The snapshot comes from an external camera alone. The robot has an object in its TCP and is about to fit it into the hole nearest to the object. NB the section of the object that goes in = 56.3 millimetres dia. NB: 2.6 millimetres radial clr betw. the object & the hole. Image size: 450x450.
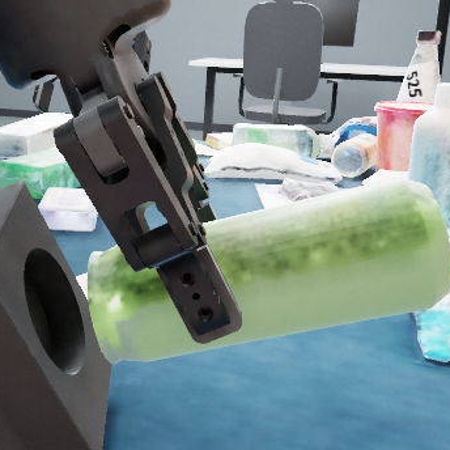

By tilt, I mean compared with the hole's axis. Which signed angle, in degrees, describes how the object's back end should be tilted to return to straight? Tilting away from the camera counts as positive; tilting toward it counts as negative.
-2°
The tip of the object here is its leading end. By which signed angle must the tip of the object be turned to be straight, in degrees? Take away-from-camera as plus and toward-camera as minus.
+2°
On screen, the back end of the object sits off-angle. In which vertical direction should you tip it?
Up
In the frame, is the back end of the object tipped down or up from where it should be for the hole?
down
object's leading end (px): (104, 307)
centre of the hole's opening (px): (56, 310)
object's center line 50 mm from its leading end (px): (209, 286)
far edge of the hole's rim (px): (78, 303)
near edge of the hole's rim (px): (30, 318)
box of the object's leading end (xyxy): [84, 252, 121, 364]
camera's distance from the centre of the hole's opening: 30.1 cm
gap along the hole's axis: 21.7 mm
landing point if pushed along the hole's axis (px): (62, 321)
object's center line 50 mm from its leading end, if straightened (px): (205, 274)
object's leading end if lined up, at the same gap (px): (99, 296)
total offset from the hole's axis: 6.2 mm
